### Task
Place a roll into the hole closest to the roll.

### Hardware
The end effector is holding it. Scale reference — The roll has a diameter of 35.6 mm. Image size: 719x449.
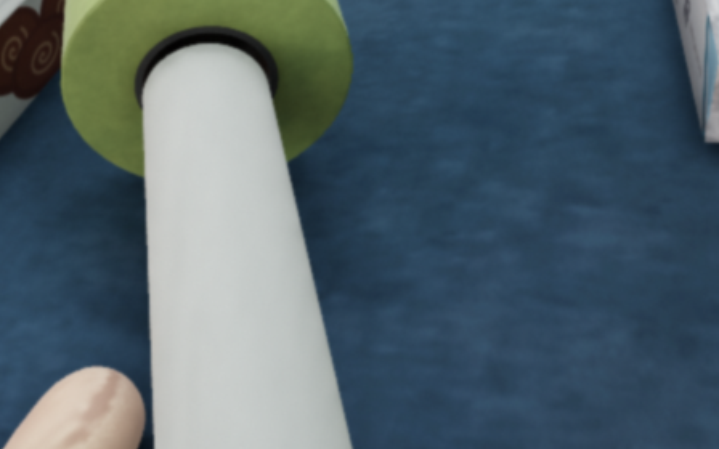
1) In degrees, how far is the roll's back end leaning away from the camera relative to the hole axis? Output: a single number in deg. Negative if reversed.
-6

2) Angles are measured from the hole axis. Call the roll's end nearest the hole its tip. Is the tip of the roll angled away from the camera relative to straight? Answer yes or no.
yes
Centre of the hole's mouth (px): [206, 84]
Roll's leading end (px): [205, 97]
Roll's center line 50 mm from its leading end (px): [221, 216]
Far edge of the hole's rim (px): [211, 131]
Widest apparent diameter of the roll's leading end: 127 px
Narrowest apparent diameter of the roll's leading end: 104 px
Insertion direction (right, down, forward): [-0.01, -0.68, 0.74]
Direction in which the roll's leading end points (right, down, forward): [-0.01, -0.60, 0.80]
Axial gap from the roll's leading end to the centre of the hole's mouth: 6.1 mm
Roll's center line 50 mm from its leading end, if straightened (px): [220, 230]
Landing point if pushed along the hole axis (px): [204, 83]
